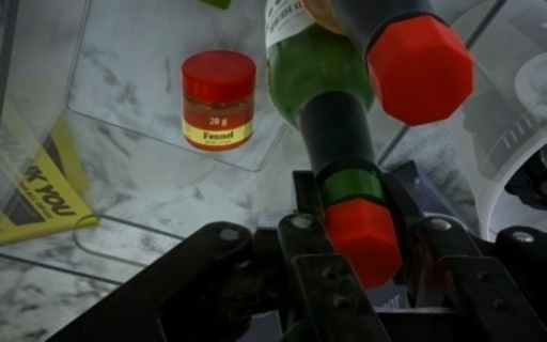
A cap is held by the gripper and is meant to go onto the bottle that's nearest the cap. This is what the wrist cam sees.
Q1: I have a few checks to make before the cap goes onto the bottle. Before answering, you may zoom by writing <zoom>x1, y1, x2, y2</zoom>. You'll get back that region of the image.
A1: <zoom>270, 130, 420, 280</zoom>
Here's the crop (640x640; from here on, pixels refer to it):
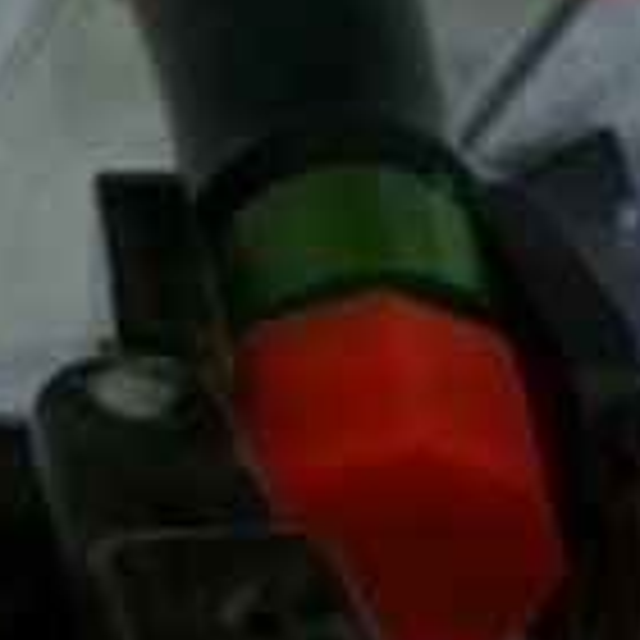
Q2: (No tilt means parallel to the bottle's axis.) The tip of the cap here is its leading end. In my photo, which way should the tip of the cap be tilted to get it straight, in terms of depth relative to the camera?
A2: Toward the camera
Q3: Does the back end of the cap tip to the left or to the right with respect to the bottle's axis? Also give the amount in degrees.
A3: 0°
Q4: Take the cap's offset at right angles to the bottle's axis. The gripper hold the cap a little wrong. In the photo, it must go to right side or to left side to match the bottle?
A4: Right side
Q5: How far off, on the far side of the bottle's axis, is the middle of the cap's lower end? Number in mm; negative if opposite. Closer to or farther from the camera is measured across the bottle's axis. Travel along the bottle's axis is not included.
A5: +0.5
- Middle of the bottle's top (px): (366, 374)
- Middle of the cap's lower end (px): (356, 424)
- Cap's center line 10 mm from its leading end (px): (378, 527)
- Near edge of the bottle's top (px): (342, 274)
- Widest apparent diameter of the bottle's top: 281 px
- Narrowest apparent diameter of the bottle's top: 194 px
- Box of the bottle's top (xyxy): [227, 270, 505, 469]
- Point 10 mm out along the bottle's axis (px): (391, 477)
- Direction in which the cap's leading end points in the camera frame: [-0.02, -0.59, 0.81]
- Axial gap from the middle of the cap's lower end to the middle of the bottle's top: 4.1 mm
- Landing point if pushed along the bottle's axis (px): (346, 383)
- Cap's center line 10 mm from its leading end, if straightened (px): (381, 532)
